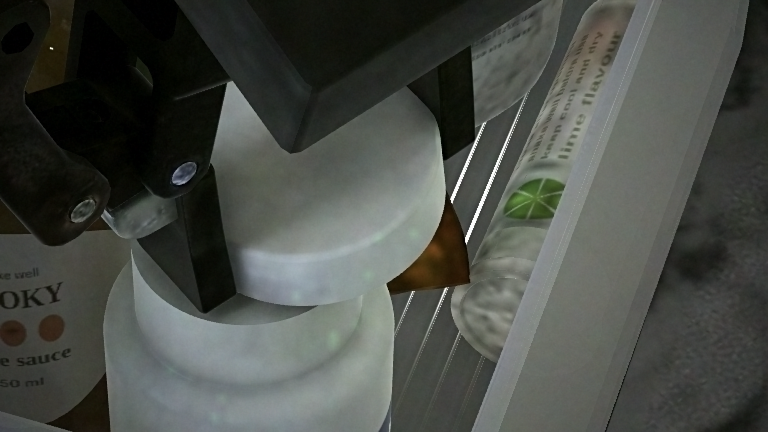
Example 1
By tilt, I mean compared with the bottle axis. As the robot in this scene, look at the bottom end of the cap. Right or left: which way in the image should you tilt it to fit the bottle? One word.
left
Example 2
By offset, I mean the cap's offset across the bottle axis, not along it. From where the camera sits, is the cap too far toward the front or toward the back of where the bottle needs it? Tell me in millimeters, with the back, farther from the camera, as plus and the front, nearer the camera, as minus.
+4.8 mm
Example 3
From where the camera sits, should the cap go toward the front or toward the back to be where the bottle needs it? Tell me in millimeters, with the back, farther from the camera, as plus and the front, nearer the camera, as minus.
-4.8 mm
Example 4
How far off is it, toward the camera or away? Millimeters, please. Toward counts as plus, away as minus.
-4.8 mm
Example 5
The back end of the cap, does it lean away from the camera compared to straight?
No
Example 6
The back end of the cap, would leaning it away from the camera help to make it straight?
Yes
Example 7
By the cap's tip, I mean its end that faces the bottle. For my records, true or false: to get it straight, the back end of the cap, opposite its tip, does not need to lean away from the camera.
False
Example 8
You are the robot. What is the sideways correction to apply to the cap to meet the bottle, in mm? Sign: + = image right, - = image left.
-11.3 mm
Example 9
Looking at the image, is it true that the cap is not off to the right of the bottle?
No
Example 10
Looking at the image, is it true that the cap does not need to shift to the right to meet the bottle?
Yes
